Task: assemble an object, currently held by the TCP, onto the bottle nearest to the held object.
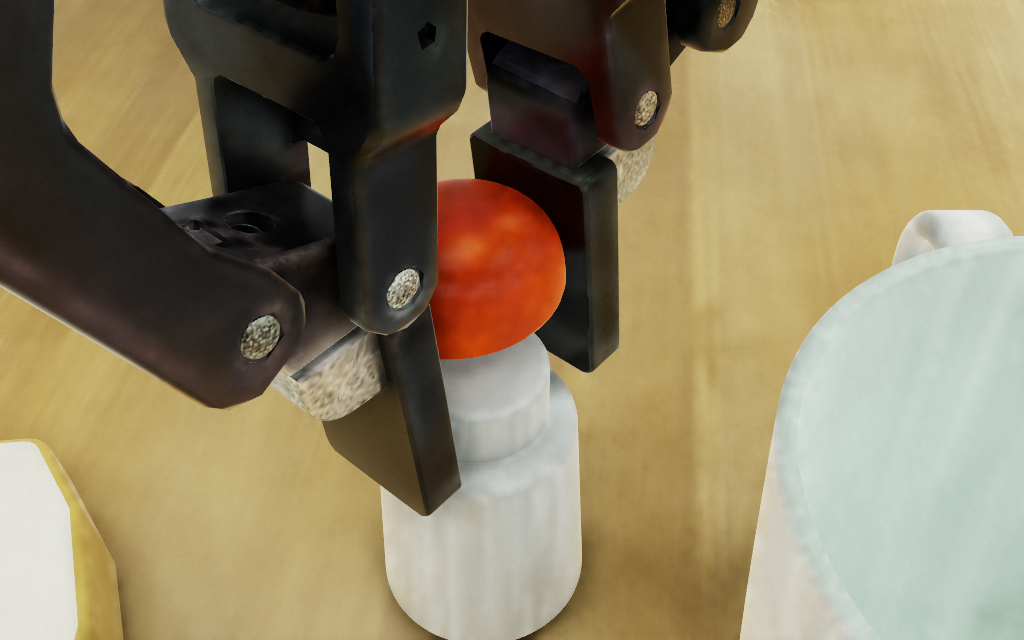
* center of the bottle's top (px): (474, 361)
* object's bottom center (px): (459, 285)
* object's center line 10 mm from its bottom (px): (452, 229)
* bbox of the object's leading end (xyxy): [354, 218, 566, 362]
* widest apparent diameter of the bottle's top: 152 px
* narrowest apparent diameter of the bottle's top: 109 px
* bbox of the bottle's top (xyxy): [398, 309, 550, 418]
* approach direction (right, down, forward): [0.01, 0.72, 0.69]
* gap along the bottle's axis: 12 mm
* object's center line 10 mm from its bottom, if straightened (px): (456, 229)
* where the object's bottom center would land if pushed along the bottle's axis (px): (463, 344)
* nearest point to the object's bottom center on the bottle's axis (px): (471, 302)

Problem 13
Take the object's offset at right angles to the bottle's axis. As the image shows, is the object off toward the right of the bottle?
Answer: No

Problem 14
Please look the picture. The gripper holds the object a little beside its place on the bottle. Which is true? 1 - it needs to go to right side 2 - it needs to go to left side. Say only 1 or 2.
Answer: 1

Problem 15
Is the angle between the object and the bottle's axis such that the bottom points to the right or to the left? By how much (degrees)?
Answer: right, 3°

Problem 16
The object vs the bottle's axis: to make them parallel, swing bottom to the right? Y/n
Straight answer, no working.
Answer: no

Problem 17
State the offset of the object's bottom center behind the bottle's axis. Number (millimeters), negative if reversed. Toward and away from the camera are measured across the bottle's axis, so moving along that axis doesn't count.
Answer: 4
